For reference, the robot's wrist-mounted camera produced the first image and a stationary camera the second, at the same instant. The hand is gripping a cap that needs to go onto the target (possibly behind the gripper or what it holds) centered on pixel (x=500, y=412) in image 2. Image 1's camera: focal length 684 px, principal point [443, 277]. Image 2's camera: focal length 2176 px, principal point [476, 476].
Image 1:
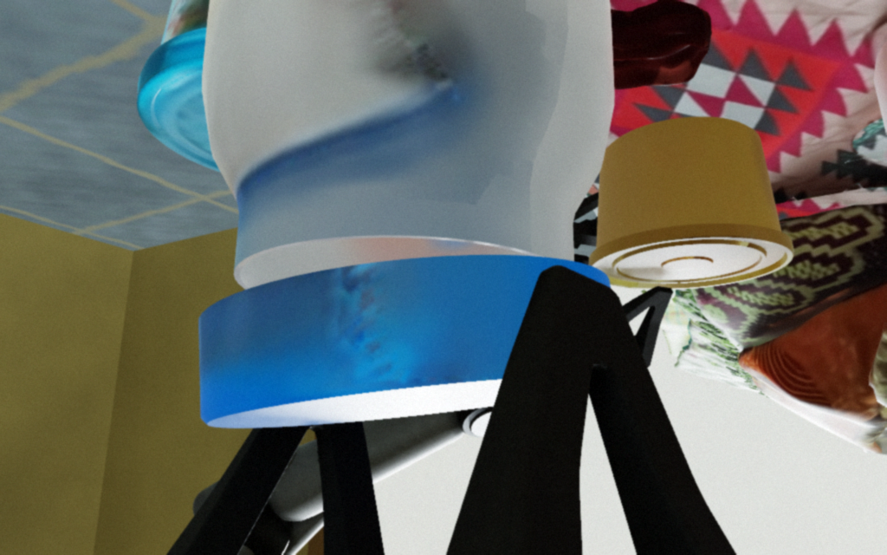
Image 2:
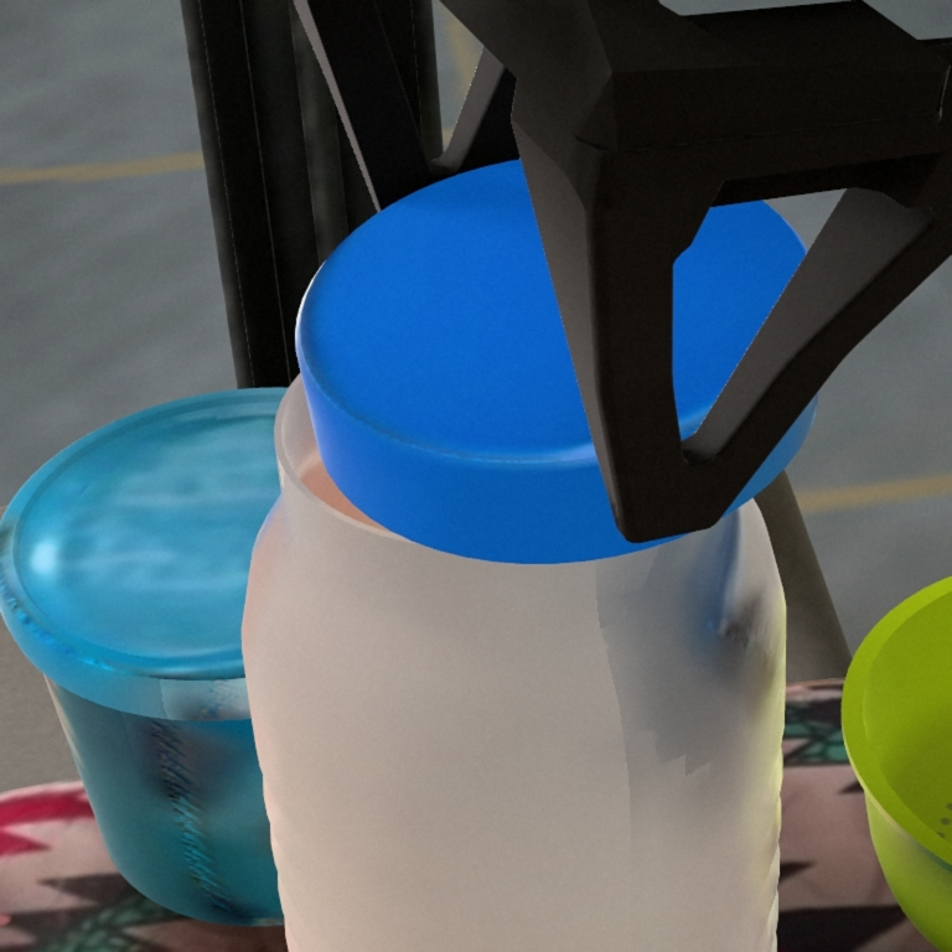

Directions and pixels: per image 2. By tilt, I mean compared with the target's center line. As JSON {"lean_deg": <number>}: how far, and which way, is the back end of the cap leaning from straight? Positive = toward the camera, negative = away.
{"lean_deg": 6}

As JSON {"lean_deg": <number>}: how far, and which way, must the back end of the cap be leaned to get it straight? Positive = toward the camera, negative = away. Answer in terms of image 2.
{"lean_deg": -6}

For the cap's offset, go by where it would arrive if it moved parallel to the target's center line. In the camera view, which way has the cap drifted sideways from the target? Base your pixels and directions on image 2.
To the right

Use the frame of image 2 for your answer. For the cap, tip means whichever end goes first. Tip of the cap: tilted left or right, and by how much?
Right by 4°

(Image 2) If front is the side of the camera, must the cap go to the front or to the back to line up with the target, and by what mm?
To the back, 6.6 mm.

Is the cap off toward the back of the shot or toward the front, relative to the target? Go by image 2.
Toward the front

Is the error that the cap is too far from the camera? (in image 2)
No
